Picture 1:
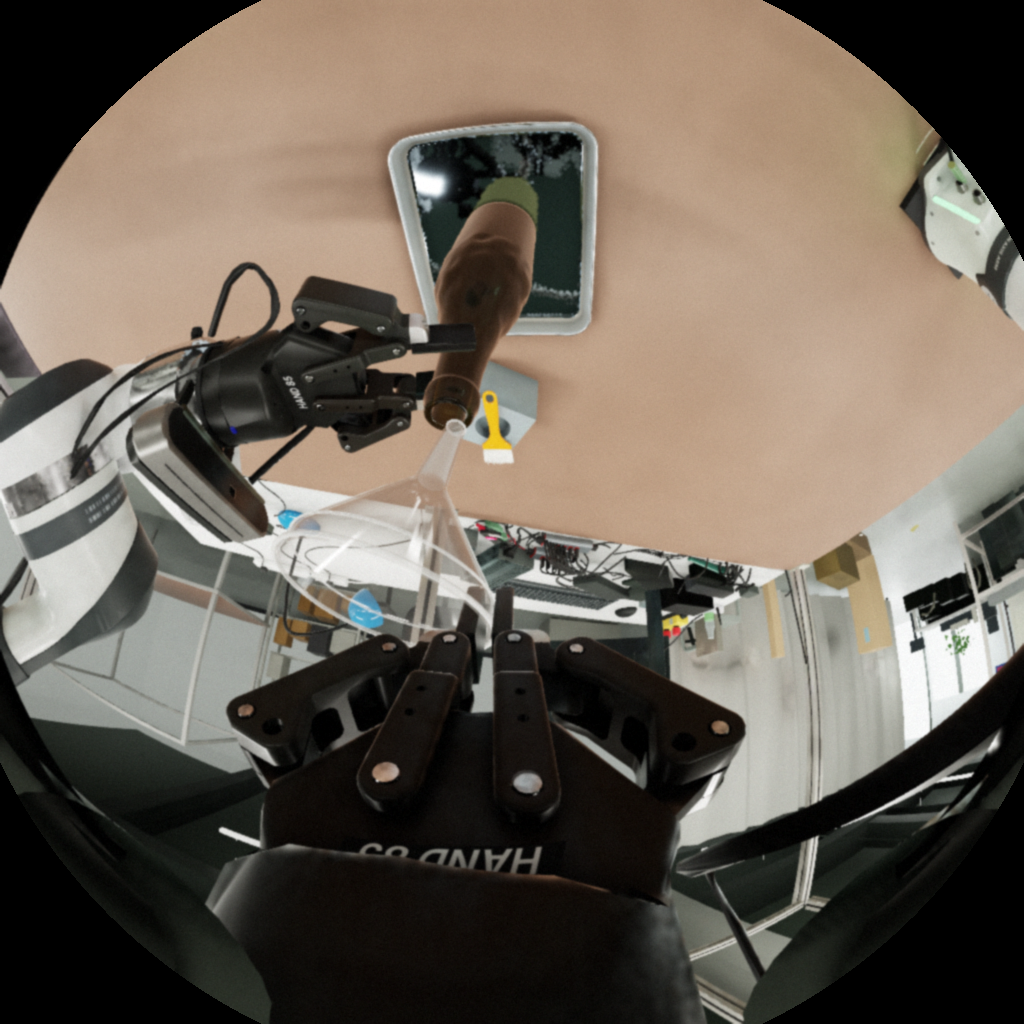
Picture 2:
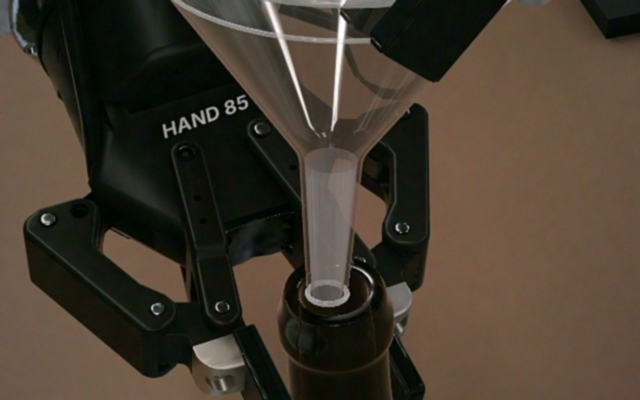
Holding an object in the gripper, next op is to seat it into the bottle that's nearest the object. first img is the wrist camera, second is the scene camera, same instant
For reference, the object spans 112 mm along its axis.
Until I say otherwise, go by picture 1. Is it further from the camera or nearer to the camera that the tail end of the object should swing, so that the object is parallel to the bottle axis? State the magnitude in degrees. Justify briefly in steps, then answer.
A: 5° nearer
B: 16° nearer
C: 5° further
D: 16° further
If it were straight, the object would be seen about 49° from end-on
It's seen about 44° from end-on
Its tail end leans 49 - 44 = 5° nearer to the camera, so its leading end points further from the camera
Answer: C
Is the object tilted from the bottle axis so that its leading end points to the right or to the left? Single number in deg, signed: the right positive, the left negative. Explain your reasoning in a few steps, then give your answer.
Leading end at (456, 426)
50 mm back along its center line: (425, 492)
If it were straight, that would be at (440, 502)
The difference has a component of 16.9 px to the left
At about 2.04 px/mm, that's 16.9 / 2.04 = 8.3 mm
Its tail end leans asin(8.3 / 50) = 10° that way, so its leading end points to the right
Answer: 10
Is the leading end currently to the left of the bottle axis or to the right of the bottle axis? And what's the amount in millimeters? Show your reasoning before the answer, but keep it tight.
Leading end at (456, 426), bottle at (448, 416)
Gap along the axis ≈ 4.0 mm
Pushed straight in, it lands at (457, 421)
Its miss has a component of 10.7 px to the right
Scale that way ≈ 1.76 px/mm
Offset = 10.7 / 1.76 = 6.1 mm
Answer: Right, 6.1 mm
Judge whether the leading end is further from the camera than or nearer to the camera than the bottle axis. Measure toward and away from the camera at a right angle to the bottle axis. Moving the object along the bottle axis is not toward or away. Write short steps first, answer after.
Picture 1: leading end at (456, 426), bottle at (448, 416)
Picture 2: leading end at (327, 295), bottle at (333, 289)
Let g be the gap along the axis, d the offset away from picture 1's camera, and s the offset to the right in picture 1
s ≈ 6.1 mm
In picture 1 it looks 4.9 mm out along the axis: 0.74 g + 0.67 d - 0.01 s = 4.9
In picture 2 it looks -1.9 mm across the axis (right is positive): -0.98 d + 0.18 s = -1.9
Solving: g = 3.9 mm, d = 3.1 mm
Answer: Further
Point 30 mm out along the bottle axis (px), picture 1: (438, 457)
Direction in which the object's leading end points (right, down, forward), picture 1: [0.21, -0.77, 0.60]
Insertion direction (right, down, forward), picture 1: [0.08, -0.86, 0.50]
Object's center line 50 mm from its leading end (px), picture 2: (331, 135)
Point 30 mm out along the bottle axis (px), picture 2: (329, 208)
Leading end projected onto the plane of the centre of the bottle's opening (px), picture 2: (327, 306)
